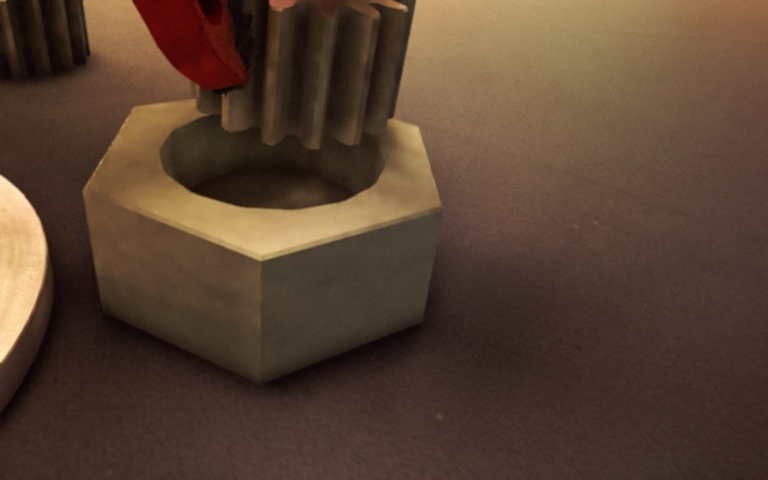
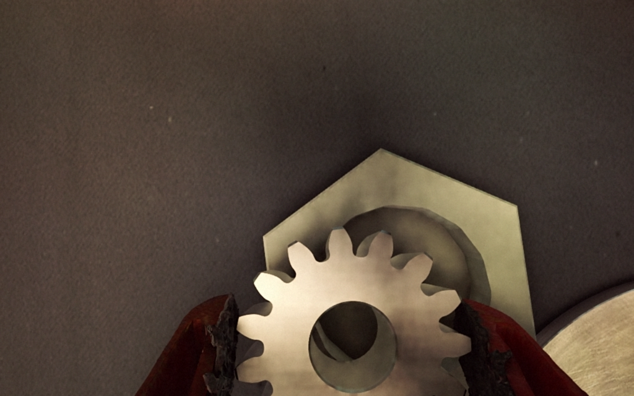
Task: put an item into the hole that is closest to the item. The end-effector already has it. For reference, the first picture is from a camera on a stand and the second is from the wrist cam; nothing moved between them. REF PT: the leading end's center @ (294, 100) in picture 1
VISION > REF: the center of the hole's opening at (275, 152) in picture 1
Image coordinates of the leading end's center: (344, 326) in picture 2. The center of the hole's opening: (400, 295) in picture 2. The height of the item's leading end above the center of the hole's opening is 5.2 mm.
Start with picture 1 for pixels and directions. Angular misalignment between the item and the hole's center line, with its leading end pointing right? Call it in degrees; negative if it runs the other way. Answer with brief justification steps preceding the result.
Leading end at (294, 100)
20 mm back along its center line: (303, 5)
If it were straight, that would be at (298, 3)
The difference has a component of 5.5 px right
At about 5.18 px/mm, that's 5.5 / 5.18 = 1.1 mm
Its rear end leans asin(1.1 / 20) = 3° that way, so its leading end points left
Answer: -3
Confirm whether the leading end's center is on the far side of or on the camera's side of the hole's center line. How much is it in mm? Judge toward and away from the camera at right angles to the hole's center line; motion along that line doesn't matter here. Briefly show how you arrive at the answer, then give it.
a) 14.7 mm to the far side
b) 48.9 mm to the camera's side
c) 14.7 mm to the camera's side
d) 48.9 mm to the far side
Picture 1: leading end at (294, 100), hole at (275, 152)
Picture 2: leading end at (344, 326), hole at (400, 295)
Let g be the gap along the axis, d the offset away from picture 1's camera, and s the offset to the right in picture 1
s ≈ 3.7 mm
In picture 1 it looks 11.1 mm out along the axis: 0.9 g + 0.44 d - 0.01 s = 11.1
In picture 2 it looks 13.7 mm across the axis (down is positive): 0.98 d - 0.18 s = 13.7
Solving: g = 5.2 mm, d = 14.7 mm
Answer: a
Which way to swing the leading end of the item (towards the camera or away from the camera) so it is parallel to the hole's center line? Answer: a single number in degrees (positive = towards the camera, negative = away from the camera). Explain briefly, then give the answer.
If it were straight, the item would be seen about 68° from end-on
It's seen about 65° from end-on
Its rear end leans 68 - 65 = 3° towards the camera, so its leading end points away from the camera
Answer: 3
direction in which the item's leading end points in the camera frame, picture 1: [-0.17, 0.80, 0.58]
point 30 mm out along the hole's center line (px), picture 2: (429, 320)
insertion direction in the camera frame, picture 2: [0.00, 0.05, 1.00]
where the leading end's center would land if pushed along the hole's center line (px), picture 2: (343, 322)
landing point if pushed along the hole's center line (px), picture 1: (294, 122)
